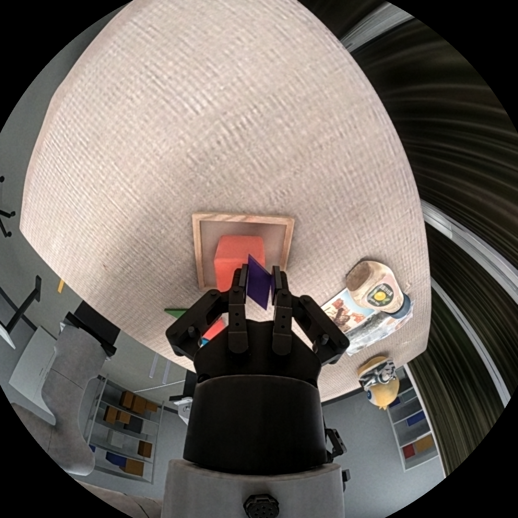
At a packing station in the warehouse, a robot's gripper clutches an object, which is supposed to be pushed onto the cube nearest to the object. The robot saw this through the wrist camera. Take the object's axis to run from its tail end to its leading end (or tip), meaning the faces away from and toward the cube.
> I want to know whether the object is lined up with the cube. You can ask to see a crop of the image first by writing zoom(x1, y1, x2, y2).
zoom(170, 190, 340, 360)
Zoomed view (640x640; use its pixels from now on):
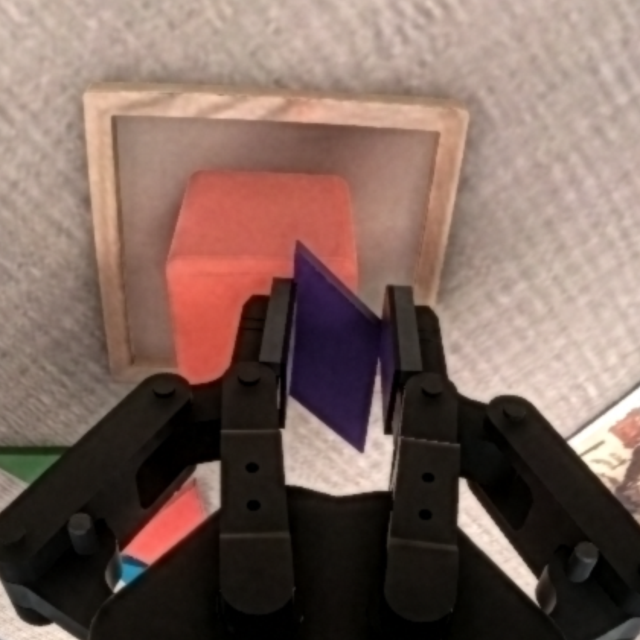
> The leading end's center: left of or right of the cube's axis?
Right
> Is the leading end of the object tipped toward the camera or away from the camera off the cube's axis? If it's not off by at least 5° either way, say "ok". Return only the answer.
ok
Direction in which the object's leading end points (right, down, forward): [0.01, -0.55, 0.83]
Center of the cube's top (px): [262, 338]
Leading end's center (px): [333, 351]
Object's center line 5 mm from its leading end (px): [333, 362]
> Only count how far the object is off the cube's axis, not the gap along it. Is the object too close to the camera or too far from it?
Too far
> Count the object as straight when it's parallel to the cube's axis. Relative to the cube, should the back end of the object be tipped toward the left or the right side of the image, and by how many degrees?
Toward the right side, 3 degrees
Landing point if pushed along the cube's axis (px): [333, 347]
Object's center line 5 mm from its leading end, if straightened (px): [334, 362]
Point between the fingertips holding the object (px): [339, 323]
